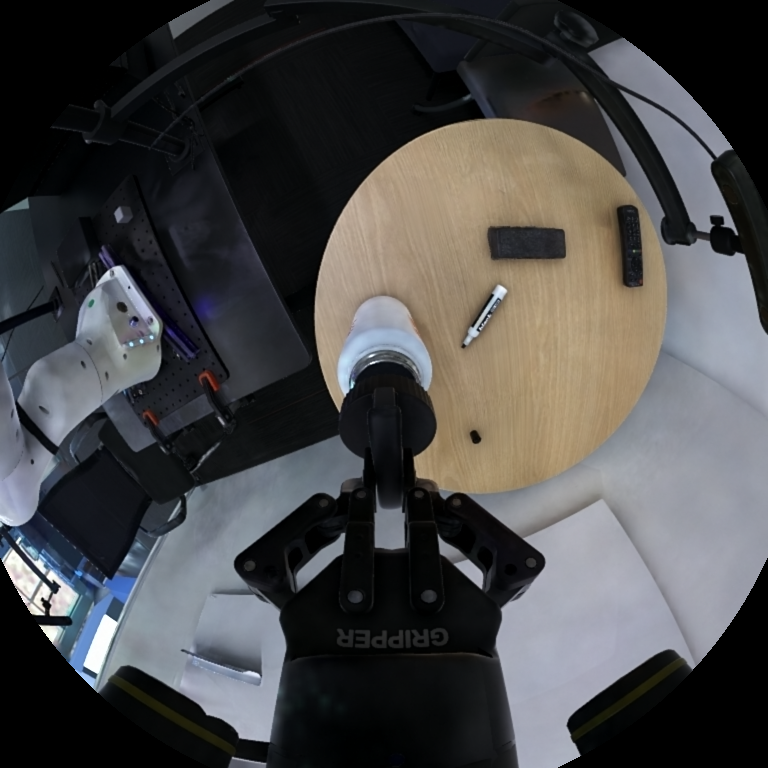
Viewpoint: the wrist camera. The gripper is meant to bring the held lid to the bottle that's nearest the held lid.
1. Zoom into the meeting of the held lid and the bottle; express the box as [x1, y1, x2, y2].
[270, 280, 500, 510]
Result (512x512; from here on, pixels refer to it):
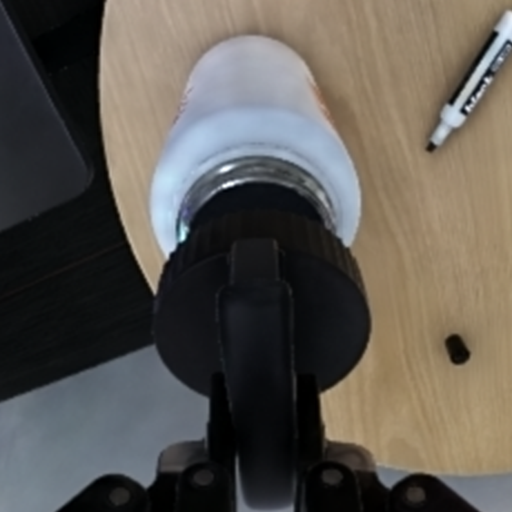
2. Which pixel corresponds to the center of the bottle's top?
(257, 249)
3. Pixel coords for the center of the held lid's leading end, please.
(260, 293)
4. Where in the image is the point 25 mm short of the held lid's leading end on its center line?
(262, 345)
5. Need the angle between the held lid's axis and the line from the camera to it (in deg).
39 degrees
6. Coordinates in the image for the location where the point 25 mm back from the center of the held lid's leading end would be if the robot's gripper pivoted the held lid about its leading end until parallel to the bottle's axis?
(262, 337)
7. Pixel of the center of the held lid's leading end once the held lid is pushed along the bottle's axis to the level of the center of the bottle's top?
(258, 250)
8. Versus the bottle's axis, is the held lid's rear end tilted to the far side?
Yes
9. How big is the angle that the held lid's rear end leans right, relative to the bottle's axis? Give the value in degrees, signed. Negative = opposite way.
-1
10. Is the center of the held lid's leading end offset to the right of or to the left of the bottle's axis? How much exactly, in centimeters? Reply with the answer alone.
0.0 cm
